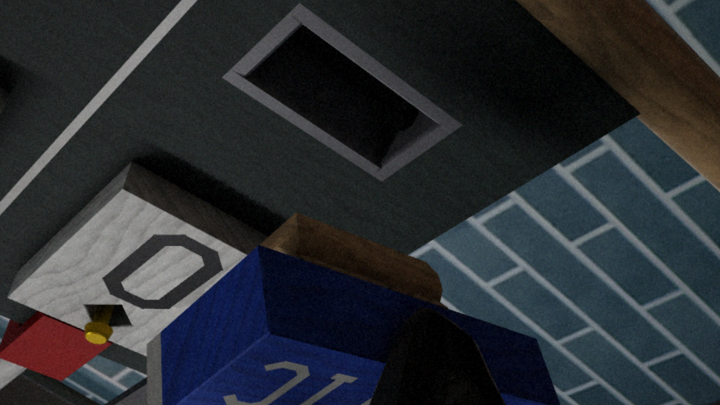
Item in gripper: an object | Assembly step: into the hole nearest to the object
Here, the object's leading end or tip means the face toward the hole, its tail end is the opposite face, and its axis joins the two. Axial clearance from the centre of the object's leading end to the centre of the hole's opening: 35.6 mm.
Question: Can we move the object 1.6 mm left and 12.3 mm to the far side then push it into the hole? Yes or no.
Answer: No. That move goes the wrong way. Tilt the object's tail end 12° left and 2° to the near side, pivoting on its leading end. Move the object 1.6 mm left and 12.3 mm to the near side. Then push it straight in.
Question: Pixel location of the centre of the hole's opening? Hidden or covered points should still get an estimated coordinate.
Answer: [344, 101]
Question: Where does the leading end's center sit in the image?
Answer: [342, 257]
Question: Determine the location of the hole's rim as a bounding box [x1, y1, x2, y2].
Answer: [245, 24, 439, 166]
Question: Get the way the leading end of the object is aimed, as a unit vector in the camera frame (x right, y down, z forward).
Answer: [-0.19, -0.75, 0.63]
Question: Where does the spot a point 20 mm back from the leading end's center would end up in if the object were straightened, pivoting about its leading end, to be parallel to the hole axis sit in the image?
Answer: [337, 339]
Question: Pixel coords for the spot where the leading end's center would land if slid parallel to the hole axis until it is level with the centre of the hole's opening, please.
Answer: [348, 139]
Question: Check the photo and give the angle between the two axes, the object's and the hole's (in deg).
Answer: 13
